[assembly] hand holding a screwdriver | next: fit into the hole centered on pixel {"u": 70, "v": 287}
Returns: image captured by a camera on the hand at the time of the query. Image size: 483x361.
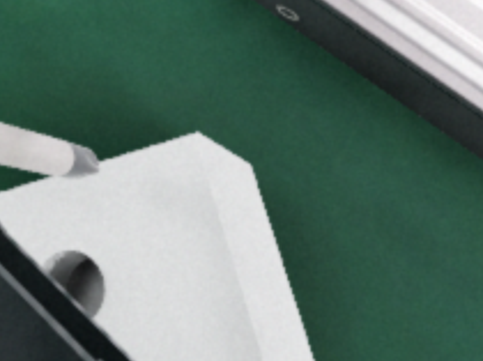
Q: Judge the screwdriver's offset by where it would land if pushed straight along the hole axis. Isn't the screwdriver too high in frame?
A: Yes

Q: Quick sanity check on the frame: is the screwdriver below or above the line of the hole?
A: Above

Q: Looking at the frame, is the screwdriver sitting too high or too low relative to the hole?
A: Too high

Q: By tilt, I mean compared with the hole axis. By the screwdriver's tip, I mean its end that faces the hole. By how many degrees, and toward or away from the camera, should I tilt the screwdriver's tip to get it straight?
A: 2 degrees, away from the camera.

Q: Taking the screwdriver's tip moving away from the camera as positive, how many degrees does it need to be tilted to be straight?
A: 2°

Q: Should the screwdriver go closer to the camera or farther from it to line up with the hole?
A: Farther

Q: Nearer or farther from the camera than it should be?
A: nearer

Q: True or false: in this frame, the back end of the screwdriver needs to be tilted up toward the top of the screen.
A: True

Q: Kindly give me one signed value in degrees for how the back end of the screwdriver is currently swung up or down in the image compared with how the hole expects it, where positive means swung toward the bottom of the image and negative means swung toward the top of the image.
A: +2°

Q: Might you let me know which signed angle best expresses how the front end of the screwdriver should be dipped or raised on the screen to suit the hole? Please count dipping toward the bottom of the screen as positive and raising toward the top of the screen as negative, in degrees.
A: +2°
